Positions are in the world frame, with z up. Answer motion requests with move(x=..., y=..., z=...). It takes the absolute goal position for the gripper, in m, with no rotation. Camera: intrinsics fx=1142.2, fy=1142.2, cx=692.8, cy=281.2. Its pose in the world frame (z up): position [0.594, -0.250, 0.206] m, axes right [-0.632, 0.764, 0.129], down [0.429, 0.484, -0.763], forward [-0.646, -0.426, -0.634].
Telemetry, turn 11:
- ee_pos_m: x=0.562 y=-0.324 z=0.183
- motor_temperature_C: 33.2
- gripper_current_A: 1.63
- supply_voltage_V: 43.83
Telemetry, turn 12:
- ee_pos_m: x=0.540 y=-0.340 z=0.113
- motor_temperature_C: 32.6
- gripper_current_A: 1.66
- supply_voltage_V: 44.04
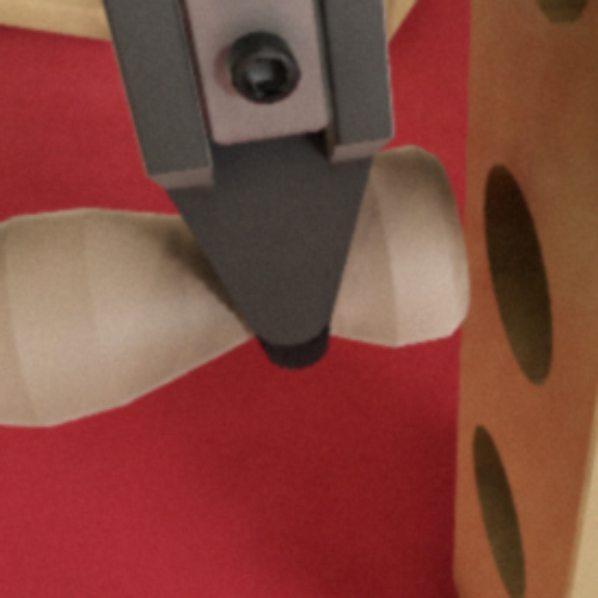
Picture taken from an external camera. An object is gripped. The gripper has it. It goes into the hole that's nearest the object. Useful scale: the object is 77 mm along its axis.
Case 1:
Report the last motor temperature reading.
32.6 C
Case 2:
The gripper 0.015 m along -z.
move(x=0.540, y=-0.340, z=0.098)
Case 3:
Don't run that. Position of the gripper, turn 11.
x=0.562 y=-0.324 z=0.183
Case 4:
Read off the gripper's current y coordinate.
-0.340 m
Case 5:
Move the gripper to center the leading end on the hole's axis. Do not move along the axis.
move(x=0.540, y=-0.340, z=0.105)
